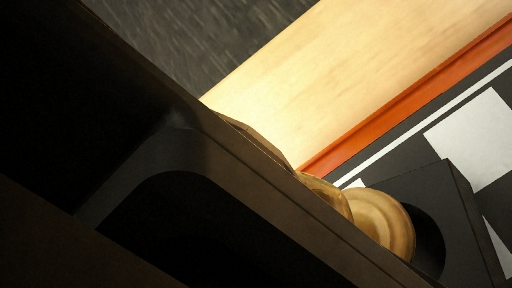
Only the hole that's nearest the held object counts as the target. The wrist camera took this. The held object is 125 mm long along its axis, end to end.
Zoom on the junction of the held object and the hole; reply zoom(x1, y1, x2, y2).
zoom(290, 78, 500, 288)
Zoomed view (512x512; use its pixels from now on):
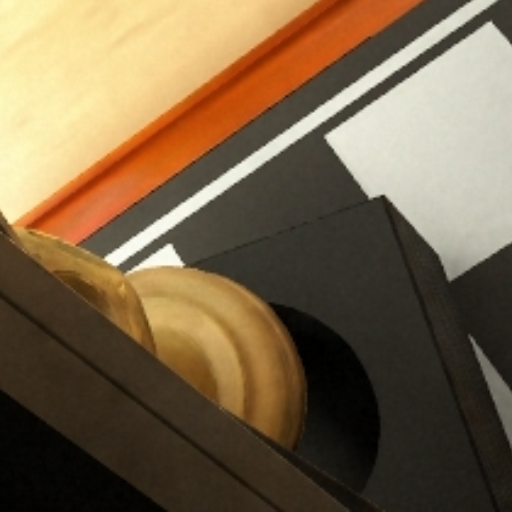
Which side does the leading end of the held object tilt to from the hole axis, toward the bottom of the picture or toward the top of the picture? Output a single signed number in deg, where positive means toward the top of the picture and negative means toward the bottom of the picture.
4
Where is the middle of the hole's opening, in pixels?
(253, 422)
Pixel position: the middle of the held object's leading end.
(184, 395)
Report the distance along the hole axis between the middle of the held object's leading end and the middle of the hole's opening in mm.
33.1 mm
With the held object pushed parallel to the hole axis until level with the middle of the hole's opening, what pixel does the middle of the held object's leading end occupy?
(253, 422)
